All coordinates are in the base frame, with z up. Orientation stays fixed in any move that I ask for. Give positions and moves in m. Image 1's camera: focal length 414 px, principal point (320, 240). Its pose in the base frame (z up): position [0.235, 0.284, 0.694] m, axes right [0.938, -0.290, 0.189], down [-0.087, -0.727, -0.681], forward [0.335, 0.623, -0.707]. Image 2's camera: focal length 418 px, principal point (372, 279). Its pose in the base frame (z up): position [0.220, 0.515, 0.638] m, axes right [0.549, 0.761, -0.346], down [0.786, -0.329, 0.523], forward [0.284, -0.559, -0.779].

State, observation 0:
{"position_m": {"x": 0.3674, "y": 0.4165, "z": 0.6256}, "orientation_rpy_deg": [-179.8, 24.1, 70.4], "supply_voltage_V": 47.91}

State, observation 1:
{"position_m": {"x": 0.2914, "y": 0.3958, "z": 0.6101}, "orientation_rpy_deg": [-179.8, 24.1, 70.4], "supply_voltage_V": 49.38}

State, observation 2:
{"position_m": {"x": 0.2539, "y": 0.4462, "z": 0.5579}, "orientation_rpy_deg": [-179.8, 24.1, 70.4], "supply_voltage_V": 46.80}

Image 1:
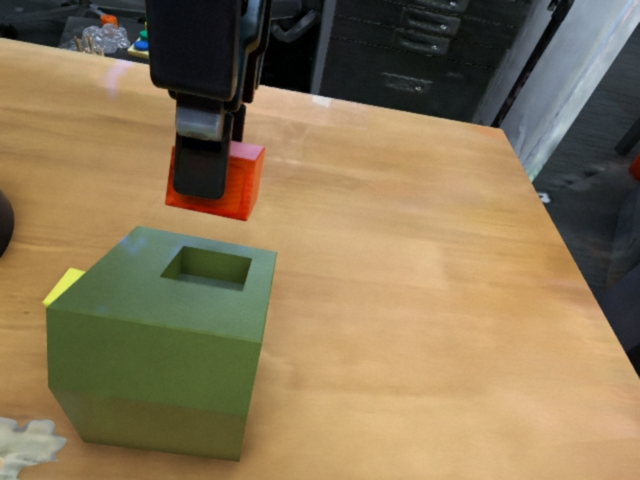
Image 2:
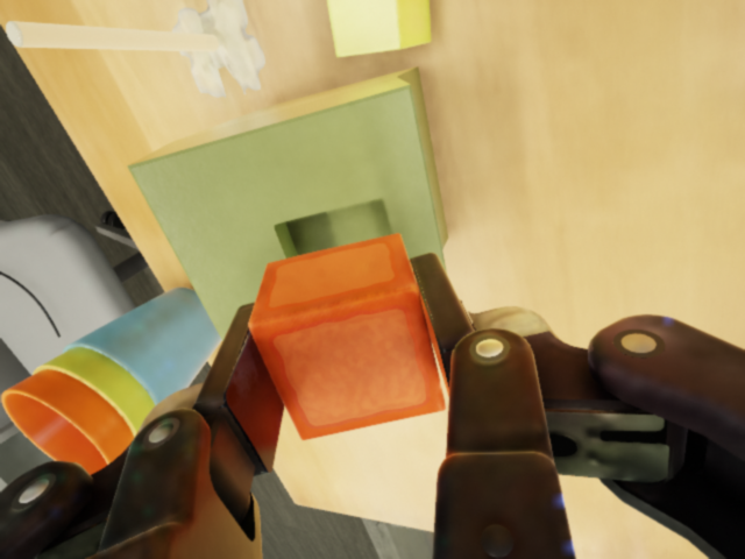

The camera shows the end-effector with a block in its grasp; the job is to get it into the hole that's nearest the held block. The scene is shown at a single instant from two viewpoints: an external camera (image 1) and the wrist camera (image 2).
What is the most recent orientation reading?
[-179.8, 24.1, 70.4]
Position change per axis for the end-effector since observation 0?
{"x": -0.1135, "y": 0.0297, "z": -0.0677}
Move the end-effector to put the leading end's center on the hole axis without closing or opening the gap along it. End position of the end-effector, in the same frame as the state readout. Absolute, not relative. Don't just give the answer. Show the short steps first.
Now at {"x": 0.2539, "y": 0.4462, "z": 0.5579}
Move by {"x": 0.0013, "y": -0.0033, "z": 0.0011}
x: 0.2539 + 0.0013 = 0.2552
y: 0.4462 - 0.0033 = 0.4429
z: 0.5579 + 0.0011 = 0.5590
Answer: {"x": 0.2552, "y": 0.4429, "z": 0.5590}
